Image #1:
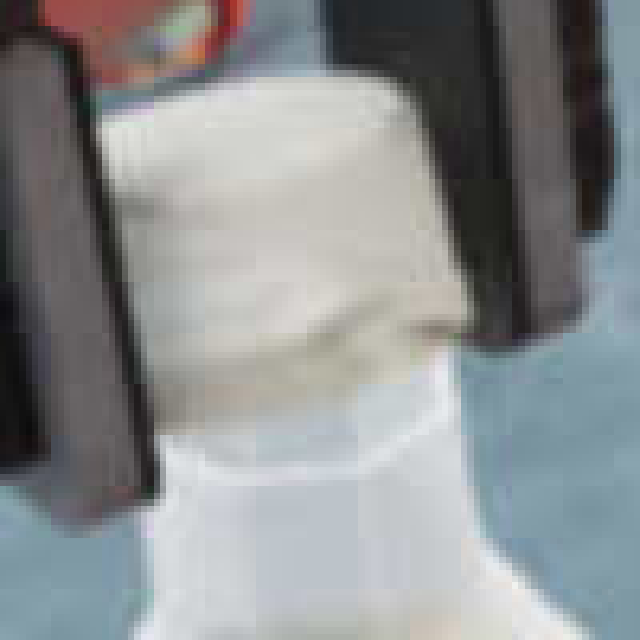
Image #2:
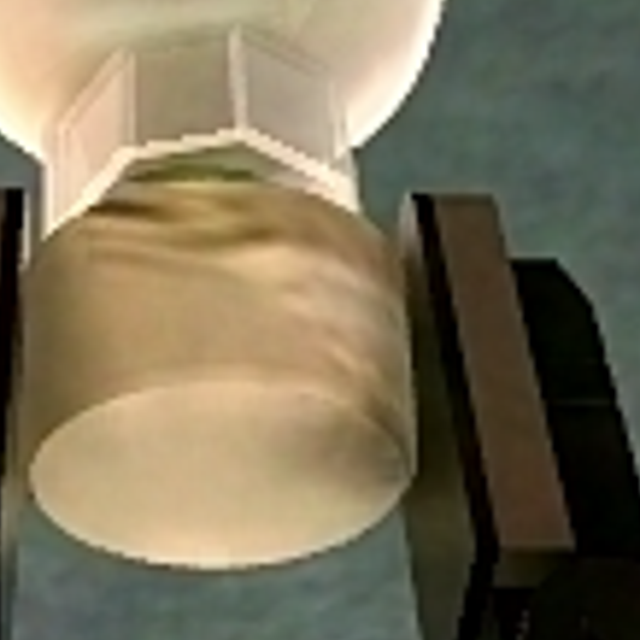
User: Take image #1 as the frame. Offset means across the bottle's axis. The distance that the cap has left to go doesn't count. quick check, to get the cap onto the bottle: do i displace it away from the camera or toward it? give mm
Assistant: toward the camera, 3 mm
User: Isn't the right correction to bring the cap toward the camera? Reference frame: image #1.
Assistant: Yes
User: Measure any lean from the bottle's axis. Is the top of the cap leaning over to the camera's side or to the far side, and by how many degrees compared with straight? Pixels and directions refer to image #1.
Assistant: To the far side, 10 degrees.
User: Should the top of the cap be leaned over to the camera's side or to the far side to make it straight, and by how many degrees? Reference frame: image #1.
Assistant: To the camera's side, 10 degrees.
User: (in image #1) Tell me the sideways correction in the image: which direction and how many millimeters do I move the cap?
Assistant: Right, 1 mm
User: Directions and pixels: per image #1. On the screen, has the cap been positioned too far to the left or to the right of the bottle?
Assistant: It has been positioned too far to the left.
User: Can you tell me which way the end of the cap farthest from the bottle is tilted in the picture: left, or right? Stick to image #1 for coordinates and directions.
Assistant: Left
